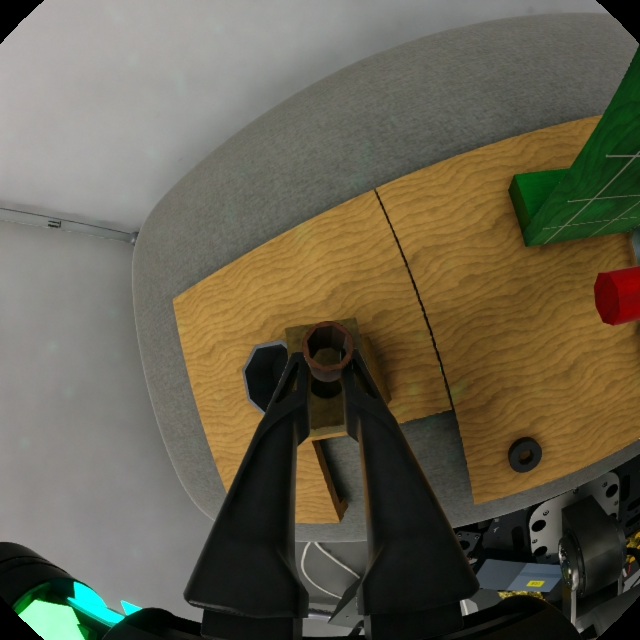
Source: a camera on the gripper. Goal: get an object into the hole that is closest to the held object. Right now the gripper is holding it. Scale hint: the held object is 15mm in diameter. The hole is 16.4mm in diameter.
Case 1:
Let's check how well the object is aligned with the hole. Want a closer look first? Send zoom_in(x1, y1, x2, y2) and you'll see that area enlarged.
zoom_in(280, 290, 410, 420)
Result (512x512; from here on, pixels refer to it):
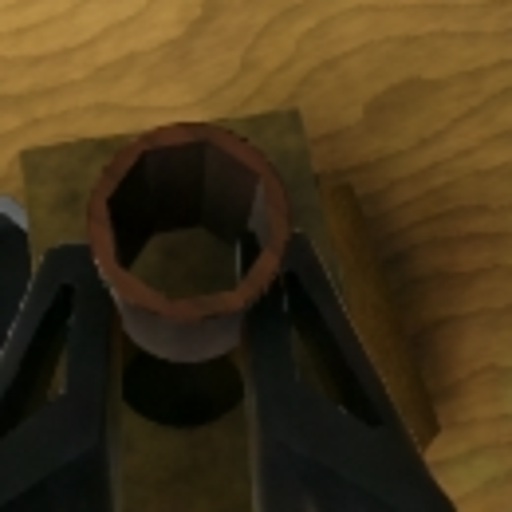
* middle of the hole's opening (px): [182, 356]
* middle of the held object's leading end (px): [187, 286]
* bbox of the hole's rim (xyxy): [108, 287, 255, 427]
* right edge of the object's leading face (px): [263, 288]
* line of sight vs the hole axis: 18°
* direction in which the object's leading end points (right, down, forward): [0.02, 0.31, 0.95]
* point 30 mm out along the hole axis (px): [184, 250]
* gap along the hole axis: 16 mm
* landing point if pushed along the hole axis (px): [185, 339]
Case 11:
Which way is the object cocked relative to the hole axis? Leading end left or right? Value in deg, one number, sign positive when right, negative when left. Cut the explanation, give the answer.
0
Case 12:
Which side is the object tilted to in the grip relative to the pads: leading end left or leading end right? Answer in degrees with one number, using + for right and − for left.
0
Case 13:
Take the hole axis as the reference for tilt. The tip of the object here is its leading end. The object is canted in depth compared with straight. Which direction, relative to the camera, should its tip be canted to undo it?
Toward the camera
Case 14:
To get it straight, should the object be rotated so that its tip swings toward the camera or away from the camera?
Toward the camera
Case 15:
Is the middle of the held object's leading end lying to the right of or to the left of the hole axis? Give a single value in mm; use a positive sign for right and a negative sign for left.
0
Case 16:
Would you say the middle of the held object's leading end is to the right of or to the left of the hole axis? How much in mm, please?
0 mm
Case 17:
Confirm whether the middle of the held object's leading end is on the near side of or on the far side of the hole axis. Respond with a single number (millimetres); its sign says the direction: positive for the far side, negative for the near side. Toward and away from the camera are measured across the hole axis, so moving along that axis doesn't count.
+2
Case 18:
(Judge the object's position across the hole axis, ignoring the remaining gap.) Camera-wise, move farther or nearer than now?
Nearer
